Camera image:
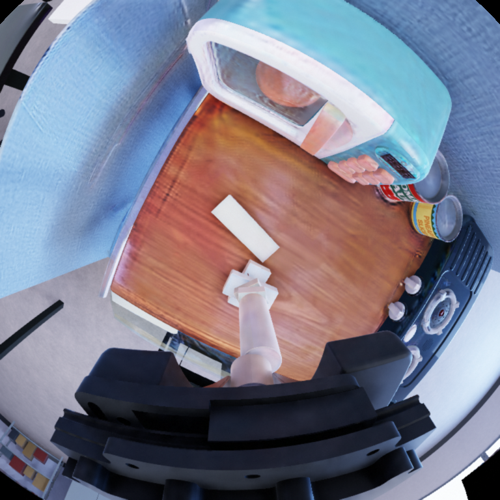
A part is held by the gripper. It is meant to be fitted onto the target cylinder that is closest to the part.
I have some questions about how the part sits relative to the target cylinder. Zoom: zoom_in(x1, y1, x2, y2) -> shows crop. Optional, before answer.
zoom_in(190, 290, 310, 410)
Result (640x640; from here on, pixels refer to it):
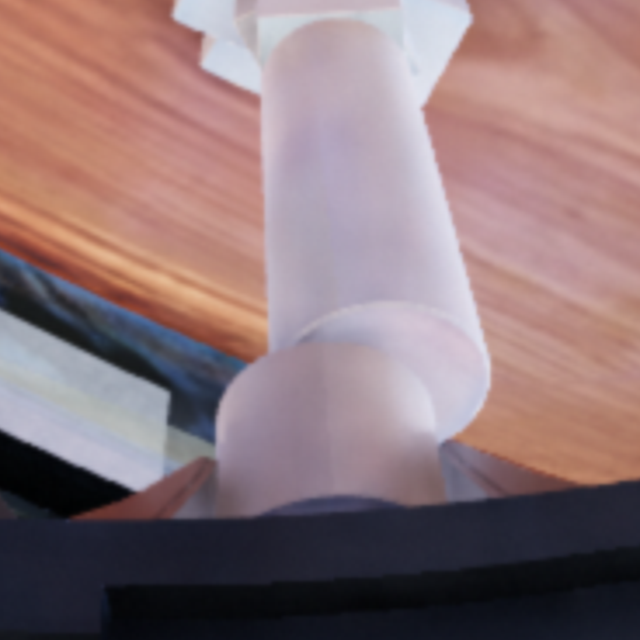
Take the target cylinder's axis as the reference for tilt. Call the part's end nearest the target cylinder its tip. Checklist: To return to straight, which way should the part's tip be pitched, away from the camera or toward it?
The tip should be pitched 4° toward the camera.
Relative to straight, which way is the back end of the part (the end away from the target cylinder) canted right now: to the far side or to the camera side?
Camera side
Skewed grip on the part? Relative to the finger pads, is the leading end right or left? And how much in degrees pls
0°
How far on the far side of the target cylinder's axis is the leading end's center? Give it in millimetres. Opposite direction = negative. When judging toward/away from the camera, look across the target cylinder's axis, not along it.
3.5
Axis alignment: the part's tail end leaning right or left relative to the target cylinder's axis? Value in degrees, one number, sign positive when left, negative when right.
0
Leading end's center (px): [325, 421]
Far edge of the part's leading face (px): [333, 495]
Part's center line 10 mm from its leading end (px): [327, 467]
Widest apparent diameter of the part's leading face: 214 px
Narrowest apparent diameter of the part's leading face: 156 px
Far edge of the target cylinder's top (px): [387, 462]
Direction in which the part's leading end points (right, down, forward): [-0.03, -0.18, 0.98]
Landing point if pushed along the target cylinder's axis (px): [324, 412]
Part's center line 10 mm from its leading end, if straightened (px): [328, 471]
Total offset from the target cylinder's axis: 8.9 mm
